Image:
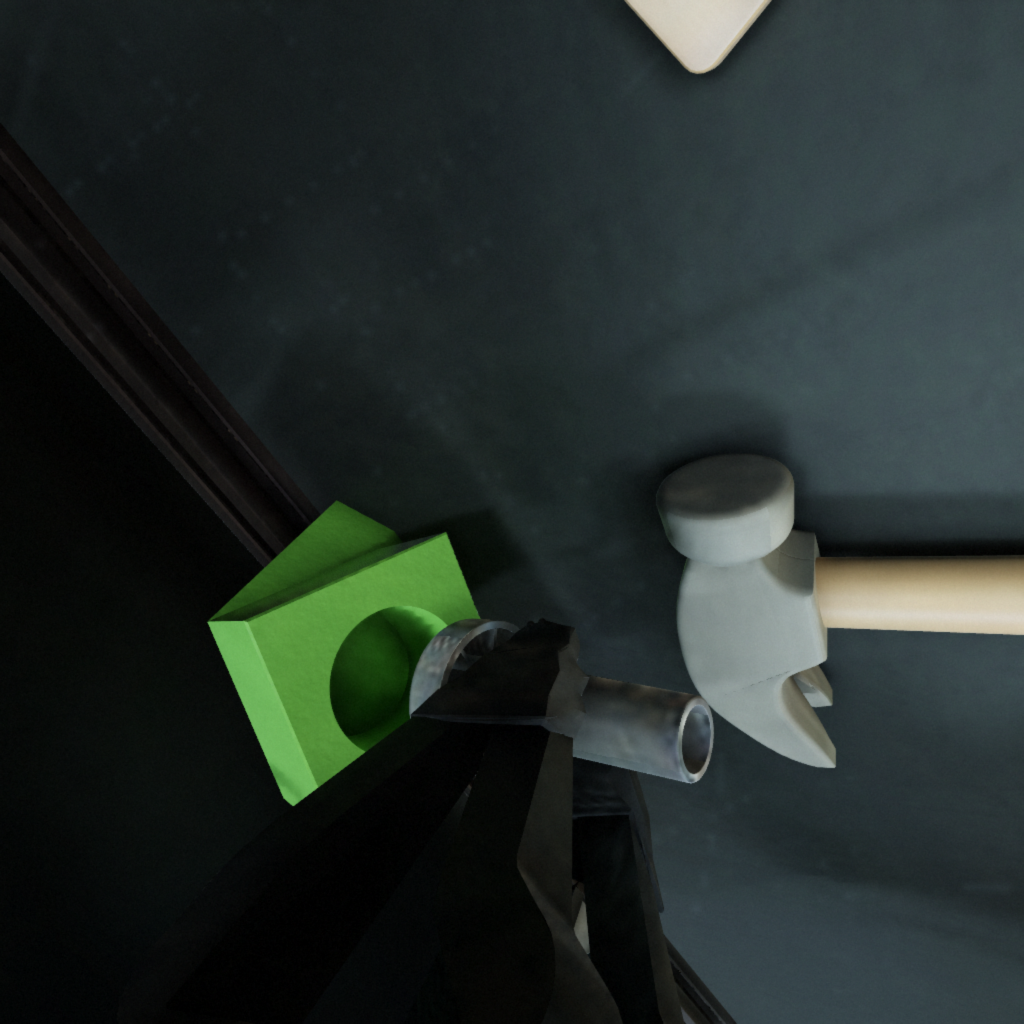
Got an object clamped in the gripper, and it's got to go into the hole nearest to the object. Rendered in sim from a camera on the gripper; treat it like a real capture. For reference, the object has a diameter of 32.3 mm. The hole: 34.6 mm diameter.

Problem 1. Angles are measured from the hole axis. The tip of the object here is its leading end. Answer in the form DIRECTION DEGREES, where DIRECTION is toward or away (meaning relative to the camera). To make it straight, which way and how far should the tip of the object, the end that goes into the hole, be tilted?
away 15.1
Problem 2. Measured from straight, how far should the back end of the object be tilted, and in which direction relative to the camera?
15.1°, toward the camera
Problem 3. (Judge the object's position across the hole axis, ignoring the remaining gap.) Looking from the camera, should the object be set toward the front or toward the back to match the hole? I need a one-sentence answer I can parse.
It should be set toward the front.
